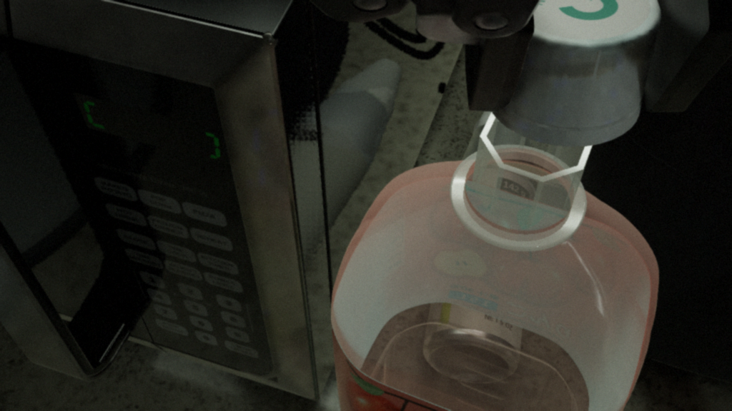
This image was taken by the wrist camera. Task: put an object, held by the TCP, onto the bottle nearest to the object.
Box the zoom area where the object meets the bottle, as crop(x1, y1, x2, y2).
crop(350, 0, 680, 330)
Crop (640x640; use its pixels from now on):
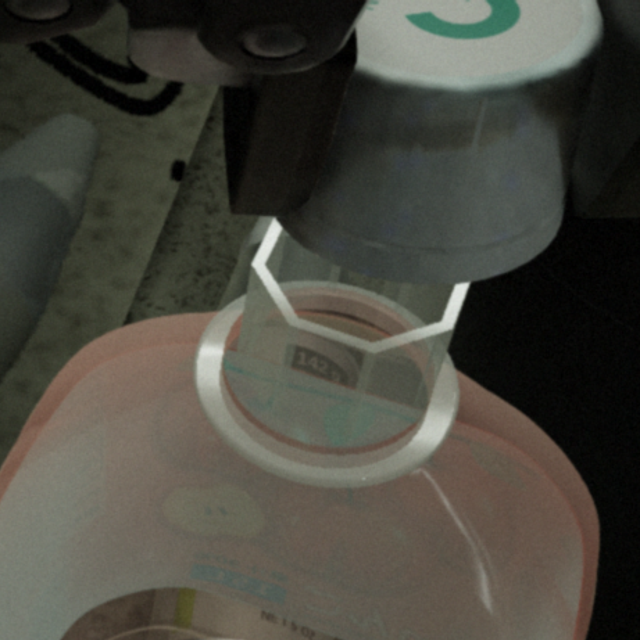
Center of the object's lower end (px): (411, 196)
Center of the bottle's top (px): (364, 267)
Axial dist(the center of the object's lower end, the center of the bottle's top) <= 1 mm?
No
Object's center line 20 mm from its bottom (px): (439, 31)
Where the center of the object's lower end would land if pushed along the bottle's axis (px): (389, 275)
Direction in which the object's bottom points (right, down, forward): [0.03, 0.72, 0.70]
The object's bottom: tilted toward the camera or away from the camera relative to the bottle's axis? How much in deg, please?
Toward, 8 deg
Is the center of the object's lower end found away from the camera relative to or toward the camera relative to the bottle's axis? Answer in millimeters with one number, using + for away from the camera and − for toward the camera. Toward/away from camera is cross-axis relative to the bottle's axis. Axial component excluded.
-0.3
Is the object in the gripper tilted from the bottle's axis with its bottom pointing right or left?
Right
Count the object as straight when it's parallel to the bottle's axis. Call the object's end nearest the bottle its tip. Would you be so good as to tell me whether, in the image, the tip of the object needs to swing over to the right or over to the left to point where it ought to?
It needs to swing 5° over to the left.
